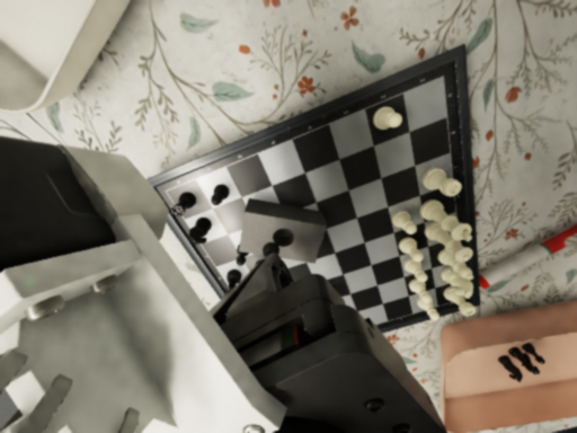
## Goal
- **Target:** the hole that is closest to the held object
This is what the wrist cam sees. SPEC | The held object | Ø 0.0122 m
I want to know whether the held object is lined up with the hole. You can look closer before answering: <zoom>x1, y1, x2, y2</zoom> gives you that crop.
<zoom>230, 180, 350, 300</zoom>
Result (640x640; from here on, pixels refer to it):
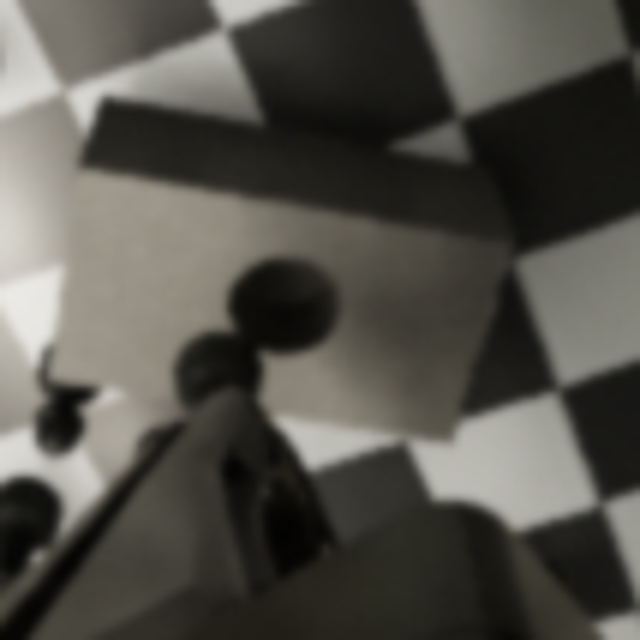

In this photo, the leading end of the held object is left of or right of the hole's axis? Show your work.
Leading end at [219, 367], hole at [284, 306]
Gap along the axis ≈ 12.3 mm
Pushed straight in, it lands at [222, 319]
Its miss has a component of 61.1 px left
Scale that way ≈ 6.84 px/mm
Offset = 61.1 / 6.84 = 8.9 mm
=> left

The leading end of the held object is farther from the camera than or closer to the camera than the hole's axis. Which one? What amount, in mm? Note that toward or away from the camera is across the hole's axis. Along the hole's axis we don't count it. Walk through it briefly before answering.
Leading end at [219, 367], hole at [284, 306]
Gap along the axis ≈ 12.3 mm
Pushed straight in, it lands at [222, 319]
Its miss has a component of 14.4 px farther from the camera
Scale that way ≈ 5.9 px/mm
Offset = 14.4 / 5.9 = 2.4 mm
=> 2.4 mm farther

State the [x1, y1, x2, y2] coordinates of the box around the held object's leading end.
[175, 329, 263, 404]

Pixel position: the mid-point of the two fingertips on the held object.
[222, 441]

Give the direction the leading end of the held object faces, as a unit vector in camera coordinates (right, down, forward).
[-0.02, -0.43, 0.90]

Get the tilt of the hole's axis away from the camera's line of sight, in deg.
31

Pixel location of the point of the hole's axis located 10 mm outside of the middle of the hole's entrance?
[284, 344]

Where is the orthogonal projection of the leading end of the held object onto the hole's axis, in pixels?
[284, 354]

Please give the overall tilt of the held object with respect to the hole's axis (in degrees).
1
